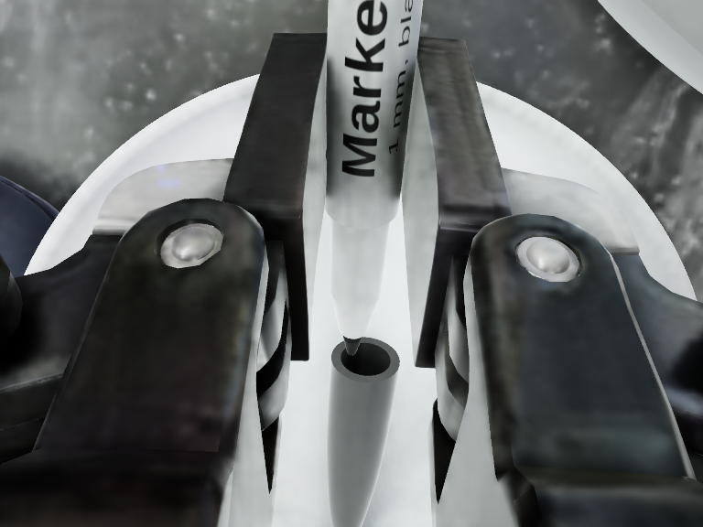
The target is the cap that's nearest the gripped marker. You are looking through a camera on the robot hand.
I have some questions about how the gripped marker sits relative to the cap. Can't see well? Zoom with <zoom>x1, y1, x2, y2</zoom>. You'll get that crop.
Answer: <zoom>280, 220, 490, 430</zoom>
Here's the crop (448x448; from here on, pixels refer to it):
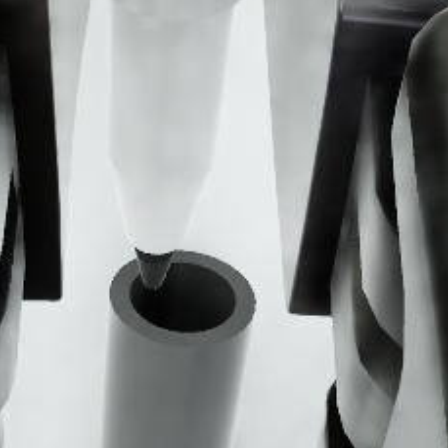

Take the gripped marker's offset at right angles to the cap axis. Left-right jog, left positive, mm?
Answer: -2.7 mm

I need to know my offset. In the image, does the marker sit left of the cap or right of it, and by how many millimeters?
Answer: Left of it, 2.7 mm

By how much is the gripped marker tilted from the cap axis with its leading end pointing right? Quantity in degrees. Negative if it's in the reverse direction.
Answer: 1

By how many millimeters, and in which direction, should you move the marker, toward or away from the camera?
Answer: 3.5 mm away from the camera

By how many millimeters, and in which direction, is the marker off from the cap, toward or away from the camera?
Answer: 3.5 mm toward the camera

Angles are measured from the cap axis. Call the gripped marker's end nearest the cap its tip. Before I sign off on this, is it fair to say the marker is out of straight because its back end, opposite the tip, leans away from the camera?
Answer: No

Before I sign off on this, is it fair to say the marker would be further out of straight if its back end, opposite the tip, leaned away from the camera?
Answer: No
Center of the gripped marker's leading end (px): (152, 285)
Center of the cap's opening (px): (182, 296)
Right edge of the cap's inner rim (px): (236, 302)
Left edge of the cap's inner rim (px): (129, 290)
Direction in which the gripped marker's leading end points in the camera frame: [-0.04, 0.71, 0.70]
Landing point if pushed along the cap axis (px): (148, 319)
